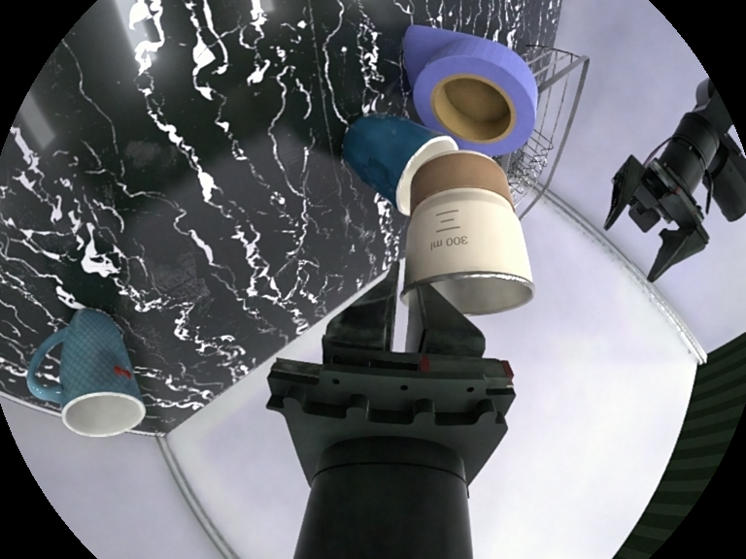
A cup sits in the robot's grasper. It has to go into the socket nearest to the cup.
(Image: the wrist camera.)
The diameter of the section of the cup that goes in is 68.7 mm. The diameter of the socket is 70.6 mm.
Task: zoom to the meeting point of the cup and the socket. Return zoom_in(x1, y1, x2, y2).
zoom_in(280, 0, 640, 360)
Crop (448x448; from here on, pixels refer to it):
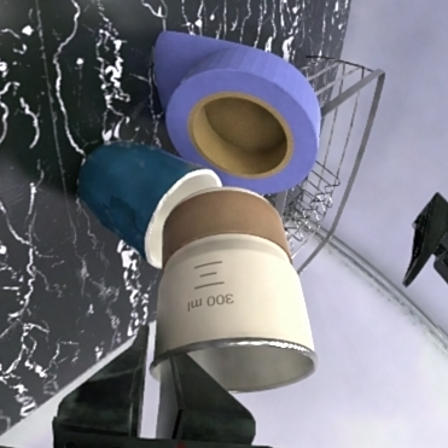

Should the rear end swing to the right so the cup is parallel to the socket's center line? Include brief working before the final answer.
Leading end at (221, 226)
50 mm back along its center line: (230, 303)
If it were straight, that would be at (193, 299)
The difference has a component of 35.5 px to the right
At about 2.01 px/mm, that's 35.5 / 2.01 = 17.7 mm
Its rear end leans asin(17.7 / 50) = 21° that way, so its leading end points to the left
So: No

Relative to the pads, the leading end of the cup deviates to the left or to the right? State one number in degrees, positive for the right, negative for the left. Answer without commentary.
-1

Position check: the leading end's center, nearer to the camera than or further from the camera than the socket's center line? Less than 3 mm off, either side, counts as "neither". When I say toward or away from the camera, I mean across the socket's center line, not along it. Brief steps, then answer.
Leading end at (221, 226), socket at (239, 138)
Gap along the axis ≈ 89.0 mm
Pushed straight in, it lands at (253, 139)
Its miss has a component of 4.1 px nearer to the camera
Scale that way ≈ 1.03 px/mm
Offset = 4.1 / 1.03 = 4.0 mm
So: Nearer

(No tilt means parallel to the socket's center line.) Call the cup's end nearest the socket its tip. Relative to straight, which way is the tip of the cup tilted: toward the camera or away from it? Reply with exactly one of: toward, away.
away

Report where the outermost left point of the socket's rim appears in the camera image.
(193, 121)

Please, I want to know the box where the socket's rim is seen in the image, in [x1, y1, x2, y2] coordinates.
[193, 97, 287, 174]

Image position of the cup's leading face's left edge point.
(166, 219)

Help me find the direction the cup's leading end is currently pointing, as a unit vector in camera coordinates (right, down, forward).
[0.07, -0.94, 0.34]

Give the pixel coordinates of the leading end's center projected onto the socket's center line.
(205, 223)

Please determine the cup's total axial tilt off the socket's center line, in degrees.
22
